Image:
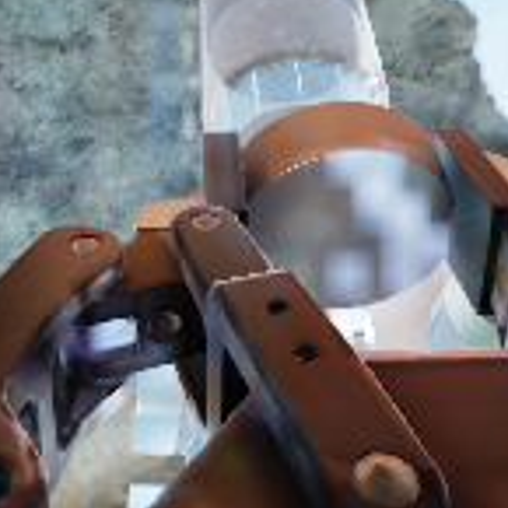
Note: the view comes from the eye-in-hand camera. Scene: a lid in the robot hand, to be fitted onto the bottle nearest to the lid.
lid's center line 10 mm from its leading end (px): [341, 217]

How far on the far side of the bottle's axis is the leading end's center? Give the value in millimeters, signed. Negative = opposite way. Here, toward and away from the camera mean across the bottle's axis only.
-2.0

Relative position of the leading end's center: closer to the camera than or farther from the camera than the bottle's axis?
closer
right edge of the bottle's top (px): [387, 148]
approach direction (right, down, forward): [-0.02, -0.70, 0.71]
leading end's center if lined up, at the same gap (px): [306, 193]

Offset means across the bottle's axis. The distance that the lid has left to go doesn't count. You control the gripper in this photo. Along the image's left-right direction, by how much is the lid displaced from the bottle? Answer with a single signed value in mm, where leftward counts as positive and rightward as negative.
-5.8 mm

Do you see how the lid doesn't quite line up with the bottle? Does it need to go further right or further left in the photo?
It needs to go further left.

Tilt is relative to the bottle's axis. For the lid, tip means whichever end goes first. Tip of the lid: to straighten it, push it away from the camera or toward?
Toward
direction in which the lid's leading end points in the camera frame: [-0.02, -0.61, 0.79]
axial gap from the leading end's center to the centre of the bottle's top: 9.2 mm
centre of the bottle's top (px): [301, 160]
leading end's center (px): [333, 183]

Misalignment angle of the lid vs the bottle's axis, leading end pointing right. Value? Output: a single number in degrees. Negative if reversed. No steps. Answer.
-1.6
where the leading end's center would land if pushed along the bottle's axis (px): [327, 150]
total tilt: 6.9°
